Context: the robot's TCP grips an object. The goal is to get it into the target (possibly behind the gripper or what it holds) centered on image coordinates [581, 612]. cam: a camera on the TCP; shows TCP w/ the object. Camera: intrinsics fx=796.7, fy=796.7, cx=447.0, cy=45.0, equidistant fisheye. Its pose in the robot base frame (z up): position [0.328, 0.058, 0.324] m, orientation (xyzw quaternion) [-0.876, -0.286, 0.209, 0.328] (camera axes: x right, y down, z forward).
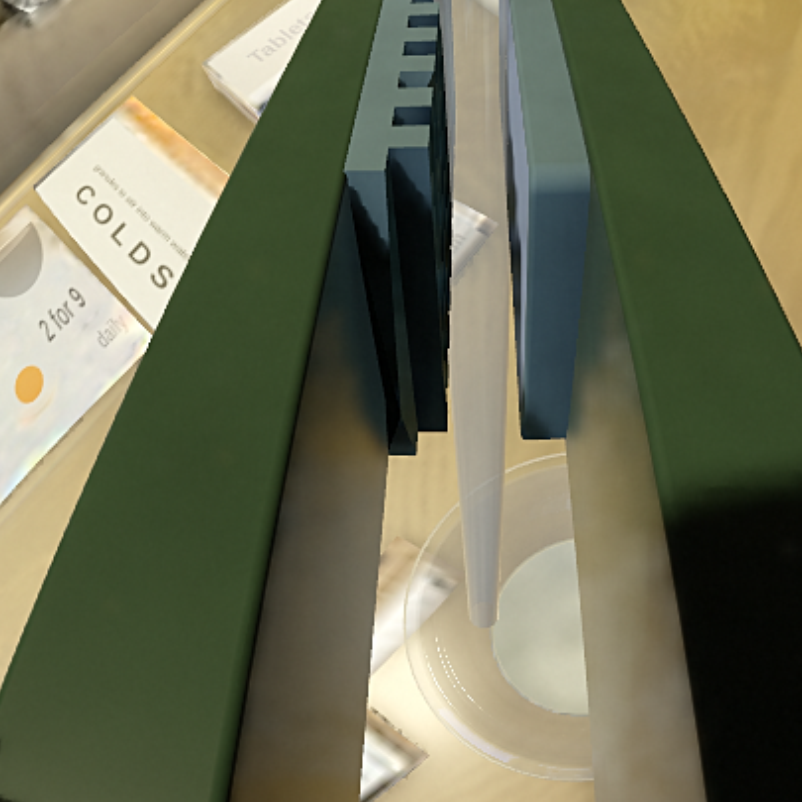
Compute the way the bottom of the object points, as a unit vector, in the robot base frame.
[0.01, -0.22, -0.98]

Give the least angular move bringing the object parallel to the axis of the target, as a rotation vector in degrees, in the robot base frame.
[13, 1, 0]

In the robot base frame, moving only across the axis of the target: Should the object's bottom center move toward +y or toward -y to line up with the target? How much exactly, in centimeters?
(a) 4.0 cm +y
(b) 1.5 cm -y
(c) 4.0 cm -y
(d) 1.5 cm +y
d

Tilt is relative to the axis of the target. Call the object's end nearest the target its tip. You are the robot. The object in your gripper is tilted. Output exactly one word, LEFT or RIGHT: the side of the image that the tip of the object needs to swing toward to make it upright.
RIGHT

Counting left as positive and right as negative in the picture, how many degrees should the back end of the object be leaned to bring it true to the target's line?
7.7°

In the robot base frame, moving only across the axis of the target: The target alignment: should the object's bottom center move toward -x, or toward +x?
+x

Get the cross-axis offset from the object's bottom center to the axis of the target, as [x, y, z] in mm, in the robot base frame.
[18.7, 15.0, 0.0]

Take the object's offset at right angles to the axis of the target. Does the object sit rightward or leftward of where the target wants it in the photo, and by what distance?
Leftward, 24 mm

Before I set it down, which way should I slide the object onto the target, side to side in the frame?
Right

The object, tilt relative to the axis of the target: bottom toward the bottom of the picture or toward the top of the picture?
Down

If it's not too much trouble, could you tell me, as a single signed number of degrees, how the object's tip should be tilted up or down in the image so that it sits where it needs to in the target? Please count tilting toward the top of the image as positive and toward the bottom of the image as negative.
+10.1°

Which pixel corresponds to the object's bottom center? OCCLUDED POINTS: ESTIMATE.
x=483, y=615

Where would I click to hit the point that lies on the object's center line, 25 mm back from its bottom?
x=483, y=590

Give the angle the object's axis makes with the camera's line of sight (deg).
13.9 degrees

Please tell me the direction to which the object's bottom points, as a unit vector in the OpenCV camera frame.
[0.04, 0.82, 0.57]

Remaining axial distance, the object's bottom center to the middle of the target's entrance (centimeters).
Hard to tell when looking along the axis: about 0 to 1.3 cm. A look from the side would settle it.

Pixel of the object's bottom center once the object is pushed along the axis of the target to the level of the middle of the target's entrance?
x=484, y=615

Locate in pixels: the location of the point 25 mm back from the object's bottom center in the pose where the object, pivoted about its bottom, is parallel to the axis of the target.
x=468, y=608
